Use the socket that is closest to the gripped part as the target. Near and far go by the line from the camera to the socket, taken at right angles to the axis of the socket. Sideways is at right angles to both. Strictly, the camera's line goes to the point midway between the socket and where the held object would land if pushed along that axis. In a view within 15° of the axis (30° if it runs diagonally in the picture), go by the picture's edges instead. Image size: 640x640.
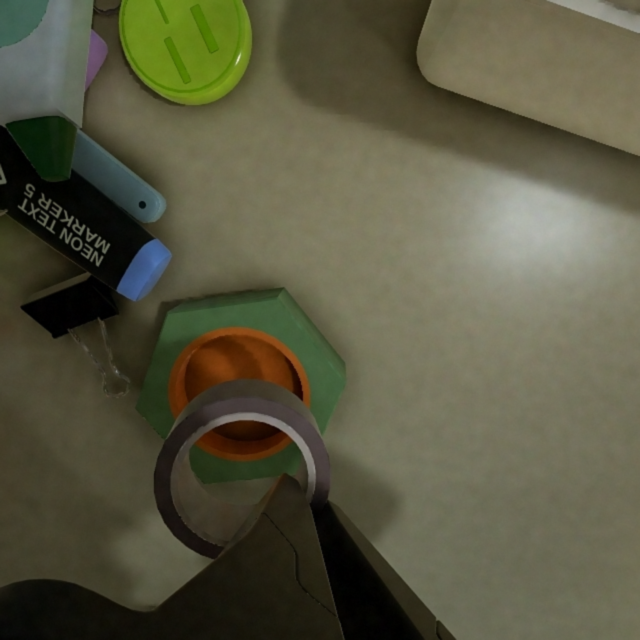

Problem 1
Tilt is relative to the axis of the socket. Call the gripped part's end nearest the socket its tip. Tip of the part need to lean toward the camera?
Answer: Yes

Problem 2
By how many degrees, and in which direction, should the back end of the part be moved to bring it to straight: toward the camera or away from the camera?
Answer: 9°, away from the camera

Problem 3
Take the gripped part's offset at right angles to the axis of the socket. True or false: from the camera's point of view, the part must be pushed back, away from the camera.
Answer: True

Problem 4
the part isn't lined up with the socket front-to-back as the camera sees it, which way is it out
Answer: forward, toward the camera

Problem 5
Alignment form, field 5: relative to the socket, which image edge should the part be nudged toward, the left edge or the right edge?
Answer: Left edge

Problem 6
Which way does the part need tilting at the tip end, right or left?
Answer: Right

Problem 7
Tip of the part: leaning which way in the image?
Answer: Left
